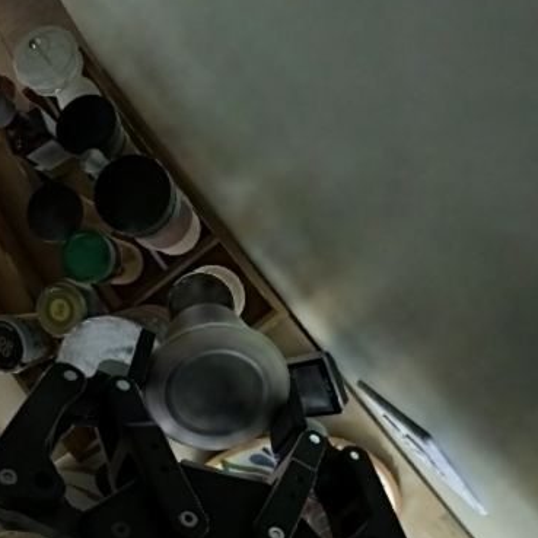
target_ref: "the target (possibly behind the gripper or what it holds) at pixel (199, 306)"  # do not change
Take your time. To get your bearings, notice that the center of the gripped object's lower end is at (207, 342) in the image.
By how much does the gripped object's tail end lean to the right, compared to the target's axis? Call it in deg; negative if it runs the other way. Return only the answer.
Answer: 8
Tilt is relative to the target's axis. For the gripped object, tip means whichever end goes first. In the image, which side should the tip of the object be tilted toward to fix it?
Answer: Right
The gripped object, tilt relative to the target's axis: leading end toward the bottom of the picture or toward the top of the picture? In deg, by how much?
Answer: up, 13 degrees
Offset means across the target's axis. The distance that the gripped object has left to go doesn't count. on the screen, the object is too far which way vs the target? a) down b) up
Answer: a
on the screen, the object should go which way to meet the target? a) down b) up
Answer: b
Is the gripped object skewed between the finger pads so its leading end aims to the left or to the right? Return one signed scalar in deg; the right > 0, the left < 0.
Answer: 0
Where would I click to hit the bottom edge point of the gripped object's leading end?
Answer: (207, 379)
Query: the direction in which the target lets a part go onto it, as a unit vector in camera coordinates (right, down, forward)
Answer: [-0.01, 0.16, 0.99]
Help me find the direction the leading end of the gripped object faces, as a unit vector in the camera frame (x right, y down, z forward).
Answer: [-0.14, -0.07, 0.99]
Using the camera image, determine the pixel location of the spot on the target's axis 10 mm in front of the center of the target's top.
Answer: (198, 308)
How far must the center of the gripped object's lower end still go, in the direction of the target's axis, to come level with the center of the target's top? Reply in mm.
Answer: Unclear when looking along the axis: about 24 to 51 mm. A look from the side would help.
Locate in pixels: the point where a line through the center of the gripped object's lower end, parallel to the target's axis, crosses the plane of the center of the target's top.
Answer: (211, 334)
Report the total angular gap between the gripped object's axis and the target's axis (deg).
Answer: 15 degrees
